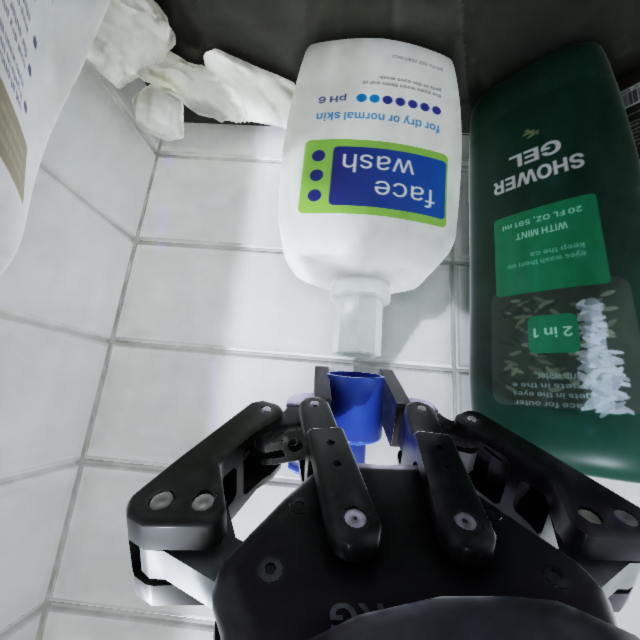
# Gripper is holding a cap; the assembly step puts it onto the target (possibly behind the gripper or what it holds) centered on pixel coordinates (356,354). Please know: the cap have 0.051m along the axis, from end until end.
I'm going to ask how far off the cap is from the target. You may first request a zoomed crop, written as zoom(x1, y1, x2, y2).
zoom(270, 310, 430, 470)
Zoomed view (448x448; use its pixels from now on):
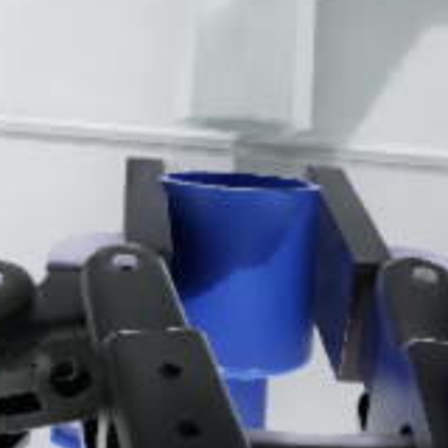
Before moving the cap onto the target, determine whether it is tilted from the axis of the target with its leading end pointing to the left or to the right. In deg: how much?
1° left
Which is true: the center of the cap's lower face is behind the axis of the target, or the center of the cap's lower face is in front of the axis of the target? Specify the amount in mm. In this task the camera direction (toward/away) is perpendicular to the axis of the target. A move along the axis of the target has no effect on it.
Hard to tell from this view: somewhere between 9 mm in front and 6 mm behind. I'd look again from closer, or from another side.
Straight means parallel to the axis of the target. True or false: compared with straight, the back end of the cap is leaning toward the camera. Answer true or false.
false
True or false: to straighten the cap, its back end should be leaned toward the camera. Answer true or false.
true
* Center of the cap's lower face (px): (237, 179)
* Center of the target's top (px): (241, 125)
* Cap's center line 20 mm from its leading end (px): (232, 291)
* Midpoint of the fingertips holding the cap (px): (227, 210)
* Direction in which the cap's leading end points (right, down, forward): [0.05, -1.00, 0.06]
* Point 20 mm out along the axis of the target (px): (234, 235)
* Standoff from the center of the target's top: 10 mm
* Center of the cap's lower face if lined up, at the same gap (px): (238, 179)
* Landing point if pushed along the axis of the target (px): (241, 125)
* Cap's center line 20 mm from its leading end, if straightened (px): (231, 293)
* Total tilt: 11°
